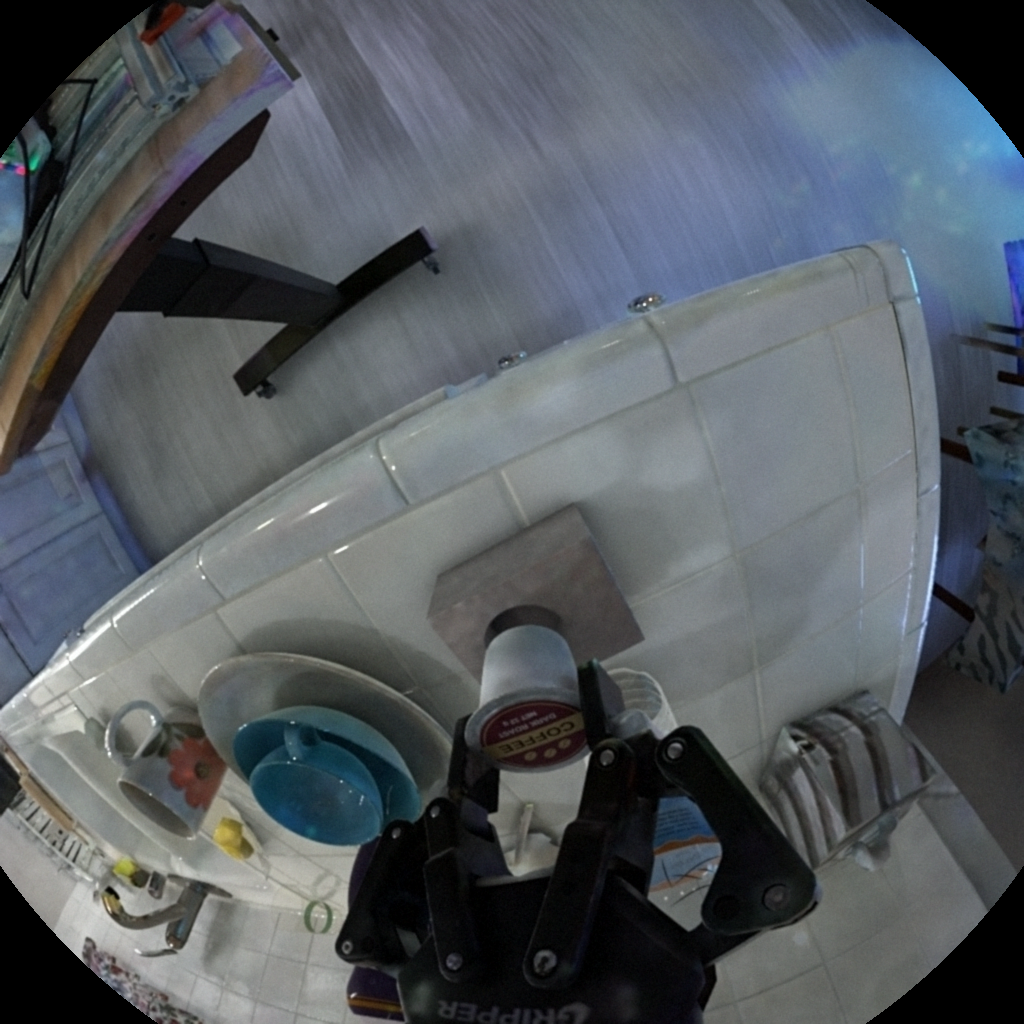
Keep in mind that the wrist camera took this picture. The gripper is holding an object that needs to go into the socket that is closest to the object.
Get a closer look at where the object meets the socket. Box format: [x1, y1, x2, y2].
[350, 510, 600, 760]
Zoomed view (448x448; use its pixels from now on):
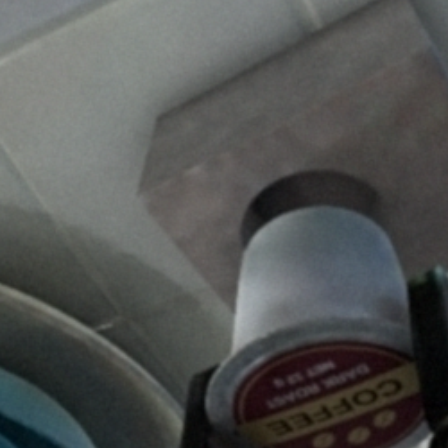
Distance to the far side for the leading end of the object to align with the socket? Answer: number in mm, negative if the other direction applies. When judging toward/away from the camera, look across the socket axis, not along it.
5.9
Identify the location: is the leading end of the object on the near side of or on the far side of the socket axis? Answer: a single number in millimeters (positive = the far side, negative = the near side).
-5.9
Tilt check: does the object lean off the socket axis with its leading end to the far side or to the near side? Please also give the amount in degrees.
near side, 2°
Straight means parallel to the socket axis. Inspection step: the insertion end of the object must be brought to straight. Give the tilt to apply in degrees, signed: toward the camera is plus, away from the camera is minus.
-2°
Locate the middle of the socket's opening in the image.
[317, 233]
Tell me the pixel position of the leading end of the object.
[318, 263]
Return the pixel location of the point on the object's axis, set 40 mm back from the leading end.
[331, 386]
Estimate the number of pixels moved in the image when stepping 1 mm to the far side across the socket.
2.9
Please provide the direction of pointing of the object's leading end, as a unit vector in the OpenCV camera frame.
[-0.04, -0.37, 0.93]
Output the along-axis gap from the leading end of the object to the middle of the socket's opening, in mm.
20.1 mm
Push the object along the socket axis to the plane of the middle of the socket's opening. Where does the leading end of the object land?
[313, 216]
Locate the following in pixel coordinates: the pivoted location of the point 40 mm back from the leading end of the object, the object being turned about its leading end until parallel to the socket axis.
[329, 383]
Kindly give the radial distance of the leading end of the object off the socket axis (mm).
5.9 mm
